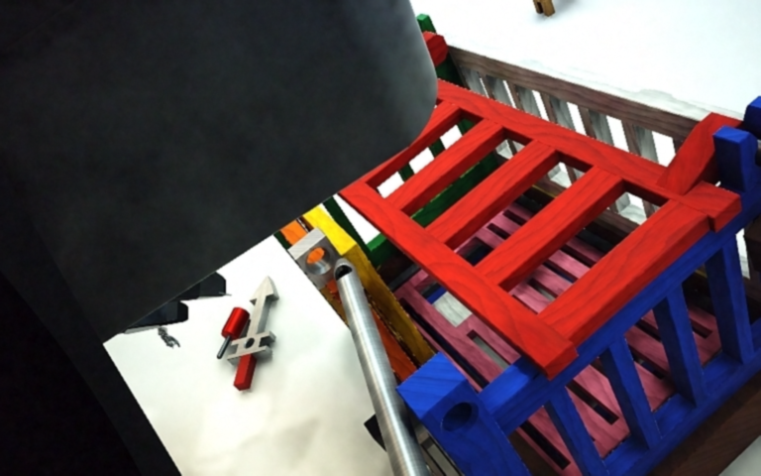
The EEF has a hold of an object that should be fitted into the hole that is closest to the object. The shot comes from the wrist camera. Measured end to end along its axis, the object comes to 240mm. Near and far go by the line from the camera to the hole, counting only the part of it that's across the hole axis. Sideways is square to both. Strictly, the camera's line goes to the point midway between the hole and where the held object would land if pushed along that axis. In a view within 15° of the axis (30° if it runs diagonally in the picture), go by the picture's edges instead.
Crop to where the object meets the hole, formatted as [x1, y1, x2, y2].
[290, 200, 400, 310]
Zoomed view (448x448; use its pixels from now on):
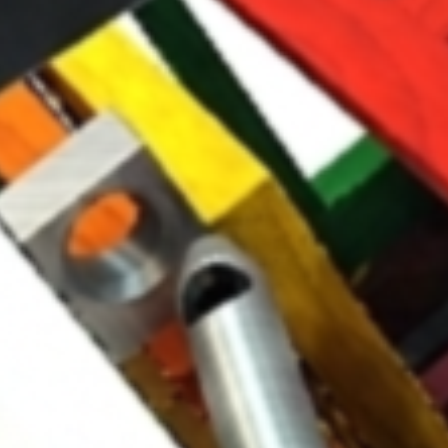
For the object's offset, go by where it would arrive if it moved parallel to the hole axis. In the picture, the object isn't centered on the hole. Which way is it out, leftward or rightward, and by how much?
Rightward, 5.0 mm
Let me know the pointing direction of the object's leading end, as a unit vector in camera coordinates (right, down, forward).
[-0.23, -0.50, 0.83]
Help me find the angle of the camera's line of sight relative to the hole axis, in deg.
35.2
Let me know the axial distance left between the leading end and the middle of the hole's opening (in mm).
4.8
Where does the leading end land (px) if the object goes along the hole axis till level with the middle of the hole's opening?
(188, 232)
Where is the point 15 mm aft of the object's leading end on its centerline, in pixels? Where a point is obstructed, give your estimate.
(242, 353)
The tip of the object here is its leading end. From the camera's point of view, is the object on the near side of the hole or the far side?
The far side.
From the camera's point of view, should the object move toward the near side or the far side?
Toward the near side.
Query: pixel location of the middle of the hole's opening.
(121, 243)
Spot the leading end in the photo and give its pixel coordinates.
(210, 255)
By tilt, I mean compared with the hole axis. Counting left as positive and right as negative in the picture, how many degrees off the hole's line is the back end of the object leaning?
13.7°
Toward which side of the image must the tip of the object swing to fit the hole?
Left
